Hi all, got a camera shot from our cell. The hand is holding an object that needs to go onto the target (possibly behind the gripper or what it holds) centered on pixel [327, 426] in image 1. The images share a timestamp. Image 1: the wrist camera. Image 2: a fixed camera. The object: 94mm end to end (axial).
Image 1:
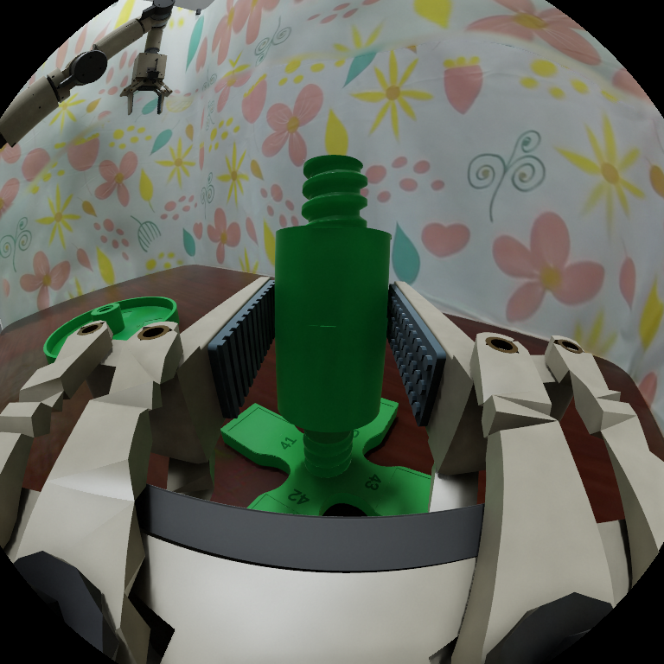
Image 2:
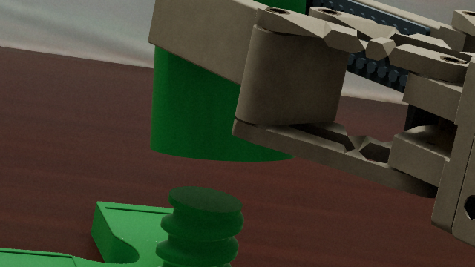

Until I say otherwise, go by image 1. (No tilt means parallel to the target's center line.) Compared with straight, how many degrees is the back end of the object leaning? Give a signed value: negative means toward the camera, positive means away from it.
+12°
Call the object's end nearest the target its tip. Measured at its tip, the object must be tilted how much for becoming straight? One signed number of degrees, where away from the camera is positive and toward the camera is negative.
+12°
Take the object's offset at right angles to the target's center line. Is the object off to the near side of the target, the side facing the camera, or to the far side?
near
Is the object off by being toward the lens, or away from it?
Toward the lens, 2.5 mm.
